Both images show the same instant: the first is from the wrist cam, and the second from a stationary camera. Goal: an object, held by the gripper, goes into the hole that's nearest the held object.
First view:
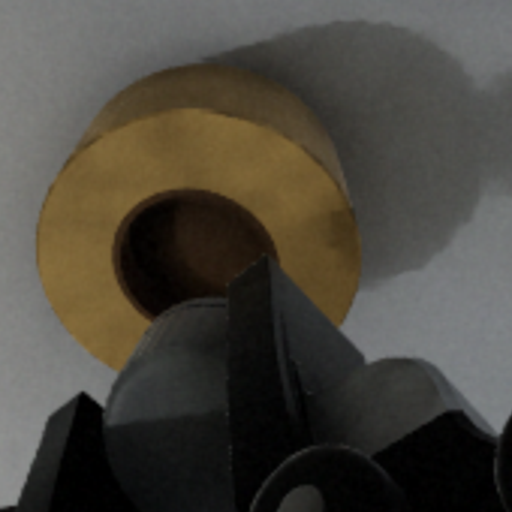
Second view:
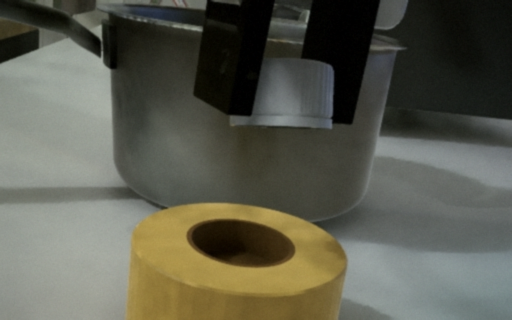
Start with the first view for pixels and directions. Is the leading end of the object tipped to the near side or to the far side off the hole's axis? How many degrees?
Far side, 12°
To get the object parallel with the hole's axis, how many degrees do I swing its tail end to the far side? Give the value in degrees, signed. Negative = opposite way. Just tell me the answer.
+12
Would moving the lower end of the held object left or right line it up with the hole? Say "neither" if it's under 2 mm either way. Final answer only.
Left
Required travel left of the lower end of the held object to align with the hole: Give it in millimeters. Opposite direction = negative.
+6.8
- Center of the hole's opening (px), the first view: (195, 267)
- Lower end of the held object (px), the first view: (224, 391)
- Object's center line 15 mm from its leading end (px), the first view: (205, 445)
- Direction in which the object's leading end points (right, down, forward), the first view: [0.20, -0.24, 0.95]
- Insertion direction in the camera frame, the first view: [0.08, -0.46, 0.88]
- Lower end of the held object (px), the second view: (280, 127)
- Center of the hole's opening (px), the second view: (240, 241)
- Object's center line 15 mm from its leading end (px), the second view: (282, 71)
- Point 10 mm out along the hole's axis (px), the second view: (244, 208)
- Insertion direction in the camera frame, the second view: [-0.12, 0.95, 0.27]
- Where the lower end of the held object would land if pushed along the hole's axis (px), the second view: (263, 245)
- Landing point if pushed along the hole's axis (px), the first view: (231, 269)
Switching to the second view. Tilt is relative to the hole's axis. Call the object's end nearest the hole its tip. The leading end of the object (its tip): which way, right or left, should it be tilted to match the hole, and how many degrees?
Left, 5°
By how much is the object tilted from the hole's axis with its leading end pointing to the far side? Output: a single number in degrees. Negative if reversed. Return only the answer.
-14
